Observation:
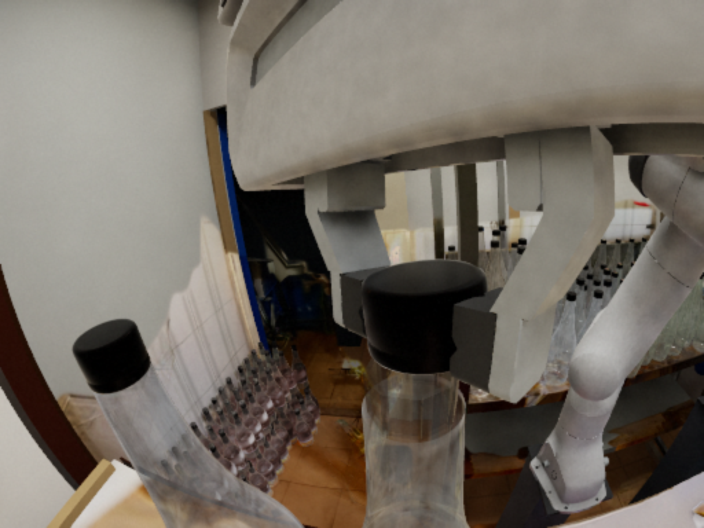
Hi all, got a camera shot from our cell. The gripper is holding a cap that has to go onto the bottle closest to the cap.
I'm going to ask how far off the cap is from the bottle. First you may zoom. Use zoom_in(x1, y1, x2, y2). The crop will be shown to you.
zoom_in(330, 200, 570, 440)
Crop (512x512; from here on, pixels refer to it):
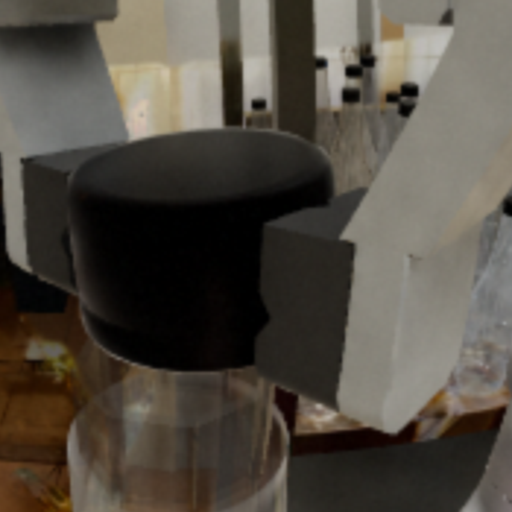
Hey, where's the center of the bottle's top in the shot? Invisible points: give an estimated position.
(175, 358)
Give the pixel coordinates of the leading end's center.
(208, 302)
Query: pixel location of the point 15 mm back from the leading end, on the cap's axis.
(199, 182)
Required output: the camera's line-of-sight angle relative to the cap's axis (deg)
61°
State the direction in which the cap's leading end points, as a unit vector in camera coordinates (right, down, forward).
[0.14, 0.96, 0.24]
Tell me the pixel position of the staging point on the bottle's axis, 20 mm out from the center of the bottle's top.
(170, 200)
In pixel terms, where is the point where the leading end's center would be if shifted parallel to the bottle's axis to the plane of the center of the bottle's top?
(208, 333)
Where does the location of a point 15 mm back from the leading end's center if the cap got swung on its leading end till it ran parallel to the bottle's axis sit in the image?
(206, 185)
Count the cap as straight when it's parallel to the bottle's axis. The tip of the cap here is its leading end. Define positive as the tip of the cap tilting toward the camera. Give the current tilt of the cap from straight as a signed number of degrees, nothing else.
4
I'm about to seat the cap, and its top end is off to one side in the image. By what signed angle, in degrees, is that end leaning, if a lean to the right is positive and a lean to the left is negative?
-3°
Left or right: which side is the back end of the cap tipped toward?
Left
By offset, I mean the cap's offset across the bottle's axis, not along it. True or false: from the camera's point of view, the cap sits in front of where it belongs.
False
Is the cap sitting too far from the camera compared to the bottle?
Yes
